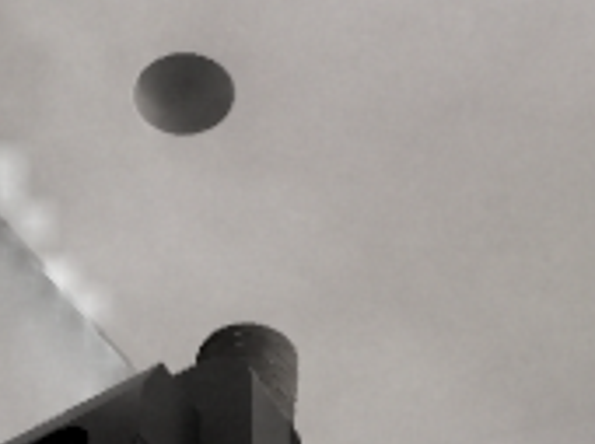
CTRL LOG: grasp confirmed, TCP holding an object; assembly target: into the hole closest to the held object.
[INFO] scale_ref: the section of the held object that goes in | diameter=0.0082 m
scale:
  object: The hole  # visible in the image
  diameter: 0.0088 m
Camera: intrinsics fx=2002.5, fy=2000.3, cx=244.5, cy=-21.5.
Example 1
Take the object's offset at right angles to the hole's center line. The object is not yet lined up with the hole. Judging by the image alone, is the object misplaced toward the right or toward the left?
Toward the right
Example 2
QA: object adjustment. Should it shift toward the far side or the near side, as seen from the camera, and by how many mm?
Near side, 5.2 mm
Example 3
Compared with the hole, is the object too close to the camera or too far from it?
Too far
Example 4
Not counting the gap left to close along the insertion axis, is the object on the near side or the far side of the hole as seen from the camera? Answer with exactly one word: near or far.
far
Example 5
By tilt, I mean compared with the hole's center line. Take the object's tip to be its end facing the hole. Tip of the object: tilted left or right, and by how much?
Right by 7°
